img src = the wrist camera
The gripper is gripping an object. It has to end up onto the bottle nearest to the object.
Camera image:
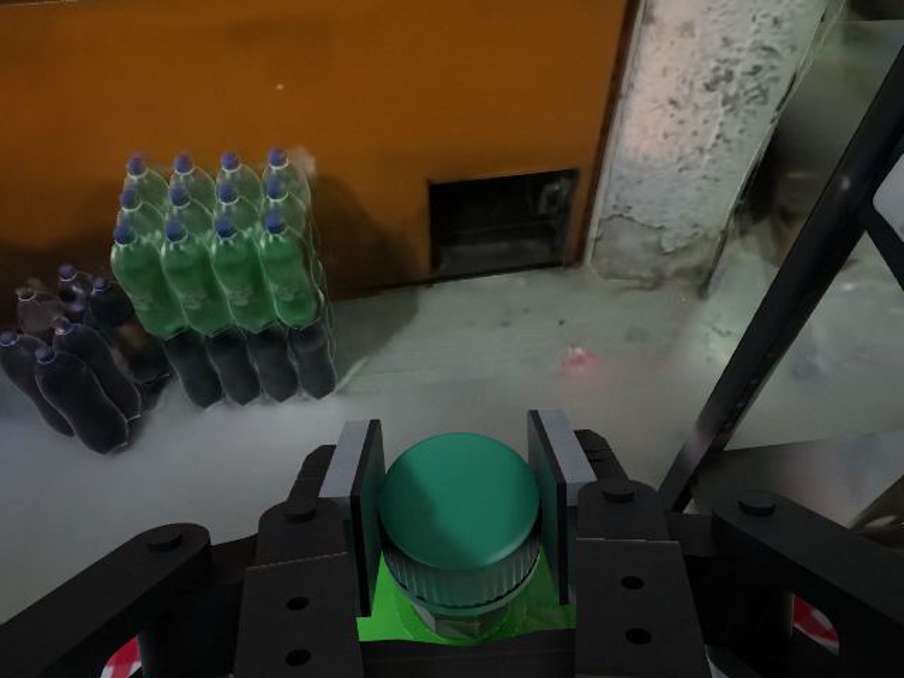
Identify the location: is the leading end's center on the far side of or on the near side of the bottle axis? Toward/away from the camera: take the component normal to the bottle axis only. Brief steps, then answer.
Leading end at (461, 540), bottle at (461, 567)
Gap along the axis ≈ 26.2 mm
Pushed straight on, it lands at (460, 583)
Its miss has a component of 16.0 px to the near side
Scale that way ≈ 4.34 px/mm
Offset = 16.0 / 4.34 = 3.7 mm
Answer: Near side
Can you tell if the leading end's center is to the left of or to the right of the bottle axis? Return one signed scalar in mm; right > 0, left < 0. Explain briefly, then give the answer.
Leading end at (461, 540), bottle at (461, 567)
Gap along the axis ≈ 26.2 mm
Pushed straight on, it lands at (460, 583)
Its miss has a component of 0.9 px left
Scale that way ≈ 4.37 px/mm
Offset = 0.9 / 4.37 = 0.2 mm
Answer: -0.2
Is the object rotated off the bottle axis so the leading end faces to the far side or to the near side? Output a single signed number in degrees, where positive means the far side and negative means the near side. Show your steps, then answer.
If it were straight, the object would be seen about 21° from end-on
It's seen about 30° from end-on
Its top leans 30 - 21 = 9° to the far side, so its leading end points to the near side
Answer: -9
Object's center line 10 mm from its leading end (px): (459, 512)
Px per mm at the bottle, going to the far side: 4.3
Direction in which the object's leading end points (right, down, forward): [0.04, 0.71, 0.70]
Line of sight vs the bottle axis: 19°
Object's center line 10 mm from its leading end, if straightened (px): (461, 520)
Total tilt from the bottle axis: 9°
